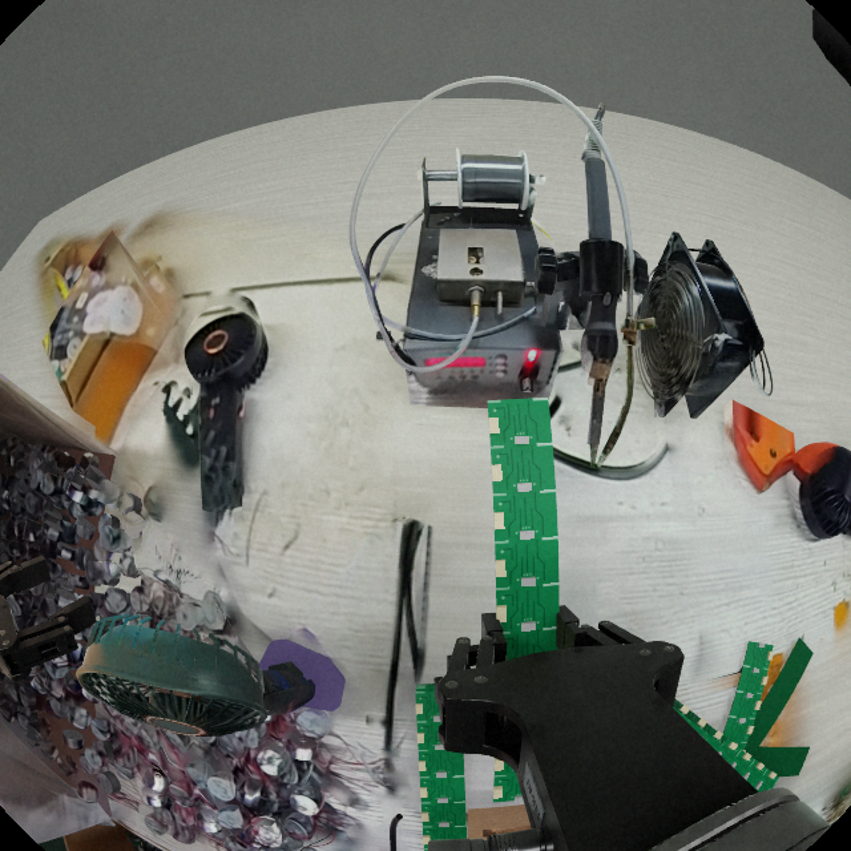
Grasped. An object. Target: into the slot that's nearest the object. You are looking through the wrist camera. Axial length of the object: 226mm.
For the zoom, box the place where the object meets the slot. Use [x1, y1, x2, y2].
[450, 711, 590, 851]
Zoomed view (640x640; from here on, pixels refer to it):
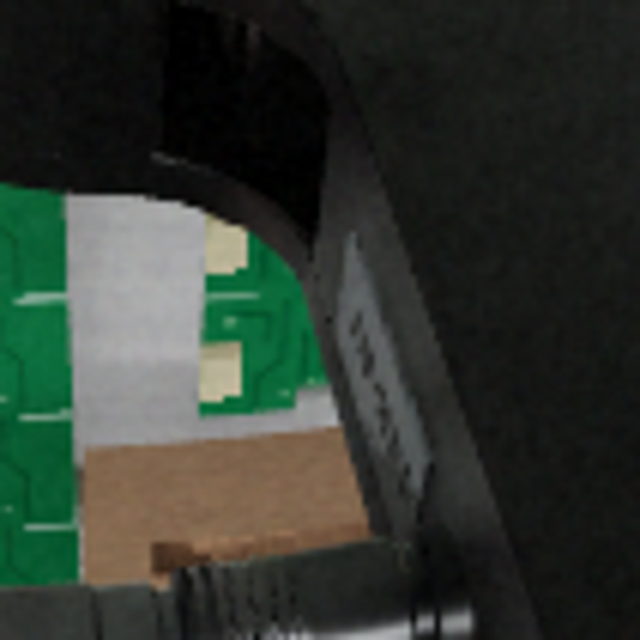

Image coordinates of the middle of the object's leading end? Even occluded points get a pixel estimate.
(322, 409)

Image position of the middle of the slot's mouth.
(284, 548)

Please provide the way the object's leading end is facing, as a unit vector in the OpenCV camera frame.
[0.03, 0.98, -0.20]

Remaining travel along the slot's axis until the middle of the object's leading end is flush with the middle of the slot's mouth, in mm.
27 mm

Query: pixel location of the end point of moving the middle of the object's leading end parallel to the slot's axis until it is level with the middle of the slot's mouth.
(315, 540)
